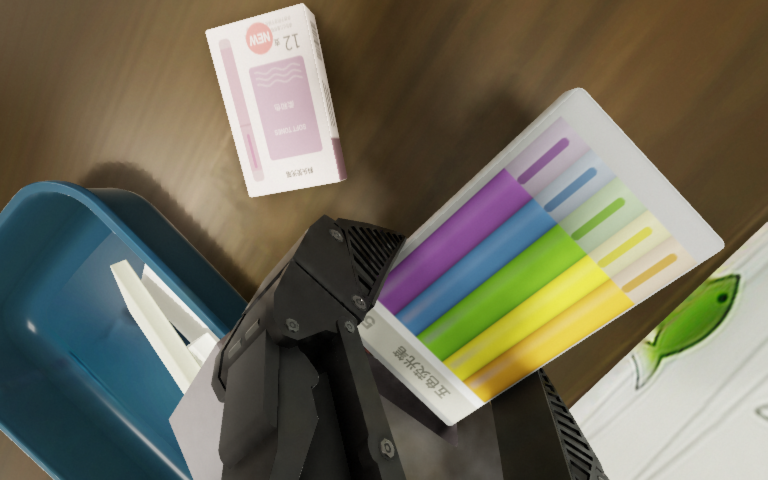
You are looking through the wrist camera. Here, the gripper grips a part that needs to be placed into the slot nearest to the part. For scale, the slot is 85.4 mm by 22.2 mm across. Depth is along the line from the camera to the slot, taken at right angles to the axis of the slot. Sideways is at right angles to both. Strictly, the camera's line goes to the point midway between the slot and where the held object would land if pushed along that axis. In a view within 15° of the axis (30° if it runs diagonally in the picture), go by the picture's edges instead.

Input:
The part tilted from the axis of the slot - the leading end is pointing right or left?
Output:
Left

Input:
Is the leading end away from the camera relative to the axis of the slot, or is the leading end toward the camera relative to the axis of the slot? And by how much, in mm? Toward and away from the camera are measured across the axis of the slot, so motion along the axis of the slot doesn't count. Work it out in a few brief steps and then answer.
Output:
Leading end at (393, 364), slot at (388, 382)
Gap along the axis ≈ 9.3 mm
Pushed straight in, it lands at (382, 376)
Its miss has a component of 0.1 px away from the camera
Scale that way ≈ 1.14 px/mm
Offset = 0.1 / 1.14 = 0.1 mm
Answer: Away, 0.1 mm

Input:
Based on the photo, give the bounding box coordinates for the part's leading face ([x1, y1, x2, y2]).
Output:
[330, 302, 449, 429]

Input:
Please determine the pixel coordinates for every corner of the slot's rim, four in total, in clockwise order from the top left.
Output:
(324, 322), (456, 415), (458, 449), (310, 345)

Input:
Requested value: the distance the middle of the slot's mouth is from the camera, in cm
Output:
19.3 cm

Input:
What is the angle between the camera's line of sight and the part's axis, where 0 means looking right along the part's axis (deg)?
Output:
59°

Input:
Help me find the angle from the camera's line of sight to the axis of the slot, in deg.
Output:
57°

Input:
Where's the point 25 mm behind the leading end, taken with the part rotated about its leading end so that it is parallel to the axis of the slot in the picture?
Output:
(423, 328)
